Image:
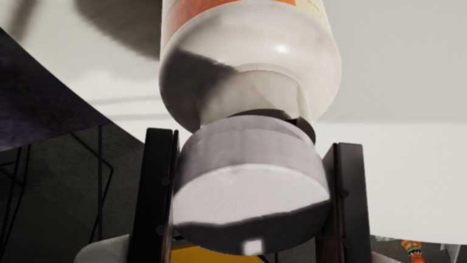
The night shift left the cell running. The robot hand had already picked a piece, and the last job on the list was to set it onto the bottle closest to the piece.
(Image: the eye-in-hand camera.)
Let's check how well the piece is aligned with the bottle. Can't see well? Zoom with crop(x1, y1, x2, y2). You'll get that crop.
crop(100, 40, 320, 260)
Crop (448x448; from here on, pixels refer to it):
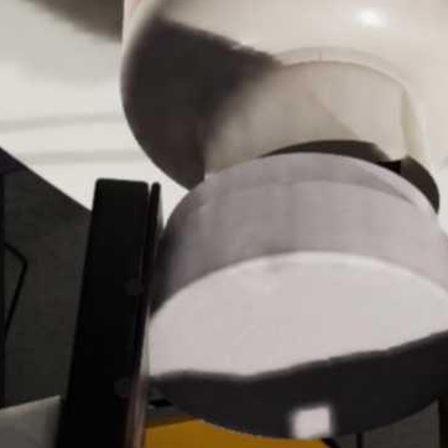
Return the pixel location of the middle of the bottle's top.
(323, 217)
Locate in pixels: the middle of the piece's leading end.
(301, 251)
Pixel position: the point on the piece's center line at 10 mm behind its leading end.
(304, 315)
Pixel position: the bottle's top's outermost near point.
(315, 139)
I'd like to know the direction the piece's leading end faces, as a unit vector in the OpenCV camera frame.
[-0.01, -0.73, 0.68]
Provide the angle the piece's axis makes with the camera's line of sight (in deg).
51
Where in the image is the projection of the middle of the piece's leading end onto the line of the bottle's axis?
(328, 258)
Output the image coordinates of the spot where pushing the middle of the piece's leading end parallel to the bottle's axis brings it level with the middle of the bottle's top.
(297, 210)
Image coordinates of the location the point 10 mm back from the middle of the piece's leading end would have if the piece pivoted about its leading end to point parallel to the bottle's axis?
(308, 318)
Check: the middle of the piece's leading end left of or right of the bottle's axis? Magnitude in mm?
3.4 mm left
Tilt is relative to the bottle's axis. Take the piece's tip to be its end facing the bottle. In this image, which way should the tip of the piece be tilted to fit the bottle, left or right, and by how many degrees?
Left, 3 degrees
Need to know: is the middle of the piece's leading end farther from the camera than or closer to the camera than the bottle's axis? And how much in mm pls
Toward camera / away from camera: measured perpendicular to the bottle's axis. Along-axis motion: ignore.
2.3 mm closer
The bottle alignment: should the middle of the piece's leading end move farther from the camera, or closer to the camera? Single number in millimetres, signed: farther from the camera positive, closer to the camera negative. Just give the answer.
2.3
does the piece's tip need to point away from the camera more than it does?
no
